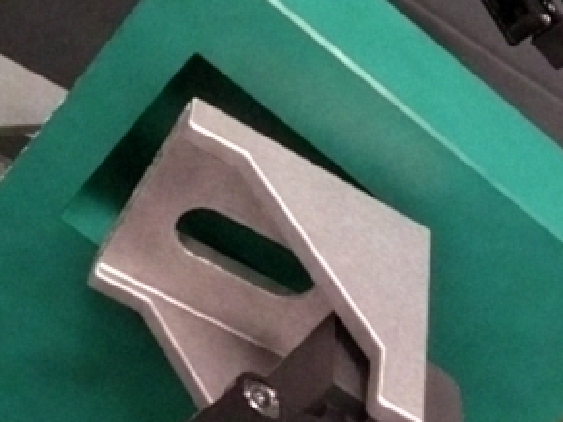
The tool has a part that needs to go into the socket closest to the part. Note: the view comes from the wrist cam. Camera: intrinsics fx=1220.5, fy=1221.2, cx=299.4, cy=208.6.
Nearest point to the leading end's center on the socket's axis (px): (232, 232)
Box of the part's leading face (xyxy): [146, 161, 380, 305]

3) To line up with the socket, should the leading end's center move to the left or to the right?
Left

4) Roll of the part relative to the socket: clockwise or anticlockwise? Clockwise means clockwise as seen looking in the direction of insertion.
Anticlockwise

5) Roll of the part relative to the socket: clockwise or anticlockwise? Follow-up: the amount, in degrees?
Anticlockwise, 8°
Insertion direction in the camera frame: [0.11, -0.45, 0.88]
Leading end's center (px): (264, 235)
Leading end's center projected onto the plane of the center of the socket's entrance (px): (267, 225)
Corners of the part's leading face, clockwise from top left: (169, 161), (380, 272), (353, 305), (146, 198)
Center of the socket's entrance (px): (235, 222)
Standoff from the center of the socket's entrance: 3.2 mm

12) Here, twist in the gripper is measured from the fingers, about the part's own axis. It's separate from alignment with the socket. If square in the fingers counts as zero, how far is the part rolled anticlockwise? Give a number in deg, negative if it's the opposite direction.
8

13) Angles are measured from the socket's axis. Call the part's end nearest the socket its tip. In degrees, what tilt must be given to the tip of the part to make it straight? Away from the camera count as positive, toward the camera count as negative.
+9°
